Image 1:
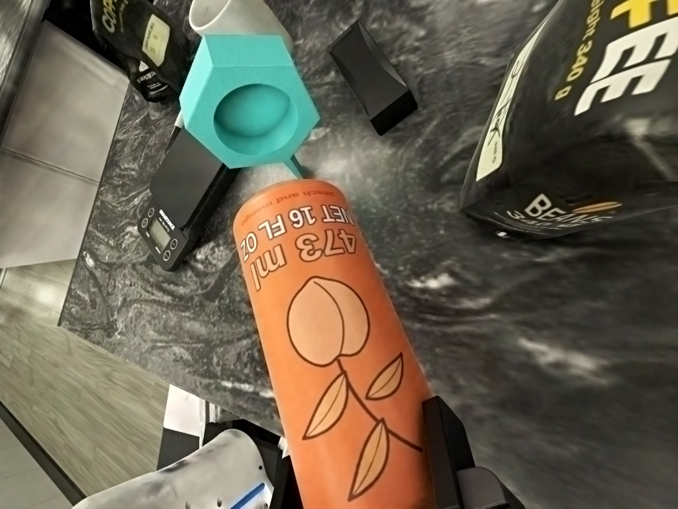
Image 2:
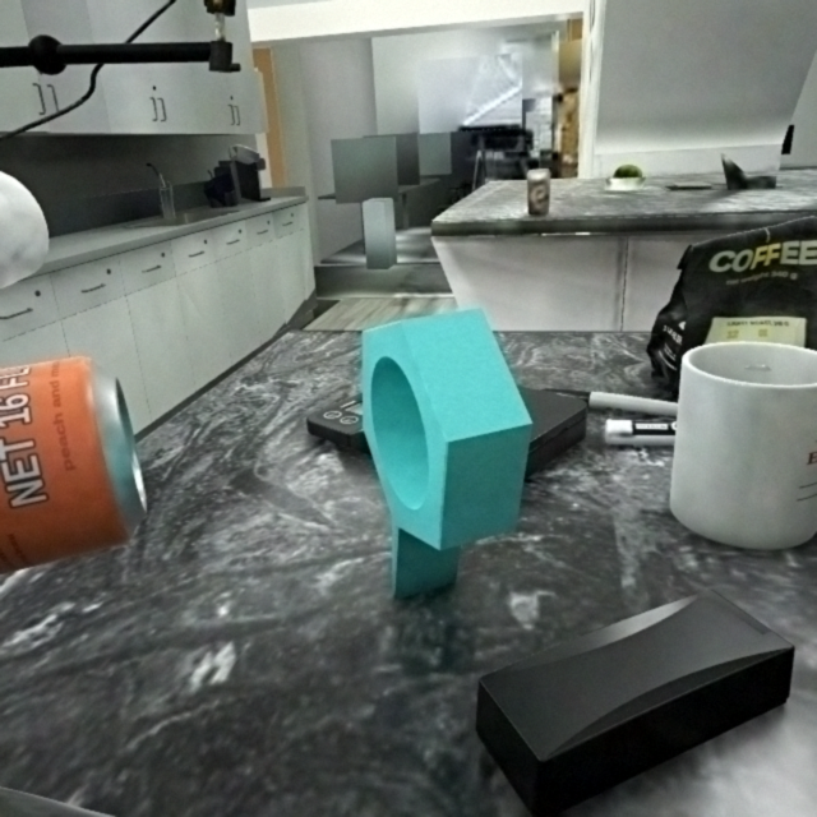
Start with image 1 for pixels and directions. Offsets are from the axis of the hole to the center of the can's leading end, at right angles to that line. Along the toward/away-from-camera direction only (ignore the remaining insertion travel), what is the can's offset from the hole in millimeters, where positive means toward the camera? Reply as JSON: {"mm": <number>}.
{"mm": 26.9}
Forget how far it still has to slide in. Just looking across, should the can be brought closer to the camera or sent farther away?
farther away
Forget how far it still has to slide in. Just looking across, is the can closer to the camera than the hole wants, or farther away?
closer
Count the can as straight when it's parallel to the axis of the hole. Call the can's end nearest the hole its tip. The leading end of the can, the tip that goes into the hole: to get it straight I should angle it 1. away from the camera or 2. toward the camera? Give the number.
1
